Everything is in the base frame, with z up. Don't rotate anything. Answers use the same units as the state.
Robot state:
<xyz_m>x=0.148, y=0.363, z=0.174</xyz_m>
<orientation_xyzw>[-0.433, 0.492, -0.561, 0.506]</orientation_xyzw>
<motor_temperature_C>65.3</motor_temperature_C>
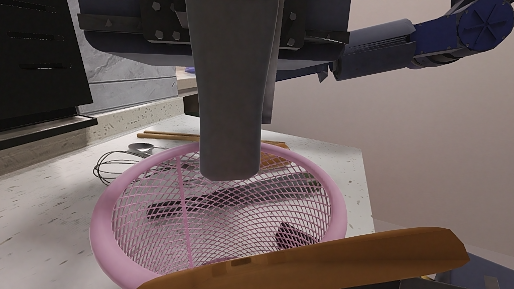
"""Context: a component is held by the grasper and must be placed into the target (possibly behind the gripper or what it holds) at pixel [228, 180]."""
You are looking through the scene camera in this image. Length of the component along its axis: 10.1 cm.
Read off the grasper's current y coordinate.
0.363
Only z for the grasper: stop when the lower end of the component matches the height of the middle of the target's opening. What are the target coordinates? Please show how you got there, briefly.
Now at x=0.148, y=0.363, z=0.174
Move by x=0.000, y=0.000, z=-0.002
x: 0.148 + 0.000 = 0.148
y: 0.363 + 0.000 = 0.363
z: 0.174 - 0.002 = 0.172
Answer: x=0.148, y=0.363, z=0.172
